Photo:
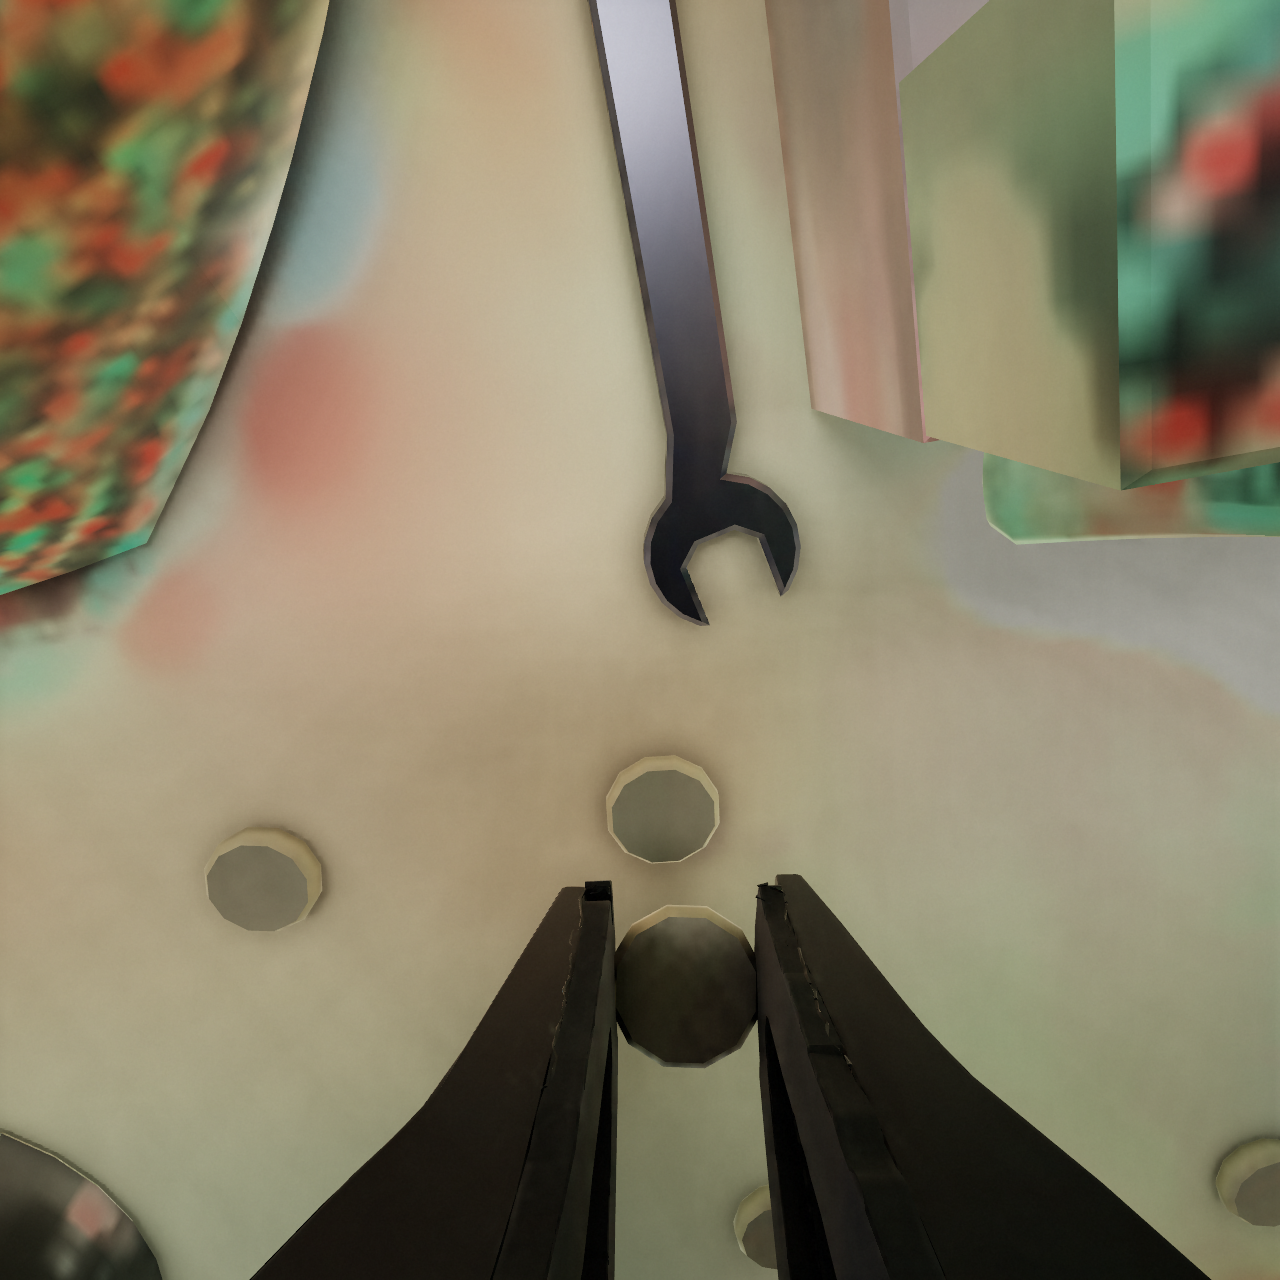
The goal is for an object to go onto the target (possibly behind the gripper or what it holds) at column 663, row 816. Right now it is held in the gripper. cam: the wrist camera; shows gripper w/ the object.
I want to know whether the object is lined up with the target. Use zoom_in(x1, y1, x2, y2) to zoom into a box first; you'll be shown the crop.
zoom_in(500, 660, 950, 1110)
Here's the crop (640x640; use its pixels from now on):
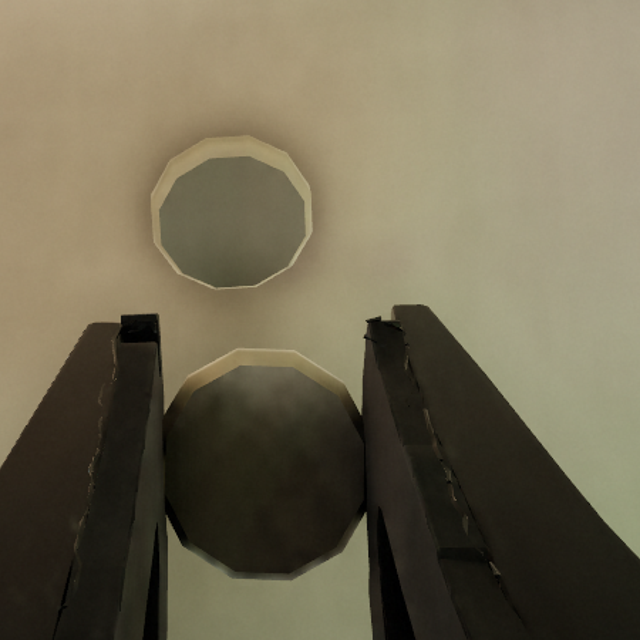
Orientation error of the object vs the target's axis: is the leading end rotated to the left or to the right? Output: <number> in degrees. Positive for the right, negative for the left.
0
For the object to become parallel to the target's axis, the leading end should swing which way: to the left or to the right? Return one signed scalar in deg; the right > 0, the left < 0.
0
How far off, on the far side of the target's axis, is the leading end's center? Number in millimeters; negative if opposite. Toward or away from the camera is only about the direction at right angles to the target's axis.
2
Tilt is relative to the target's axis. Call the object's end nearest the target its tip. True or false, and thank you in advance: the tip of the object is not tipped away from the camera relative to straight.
False
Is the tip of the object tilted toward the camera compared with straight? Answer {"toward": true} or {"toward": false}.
{"toward": false}
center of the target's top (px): (232, 222)
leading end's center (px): (262, 453)
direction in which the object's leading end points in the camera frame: [0.02, 0.13, 0.99]
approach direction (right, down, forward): [-0.03, -0.30, 0.95]
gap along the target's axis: 32 mm
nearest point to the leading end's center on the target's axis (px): (257, 431)
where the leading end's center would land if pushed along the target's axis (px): (237, 240)
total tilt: 26°
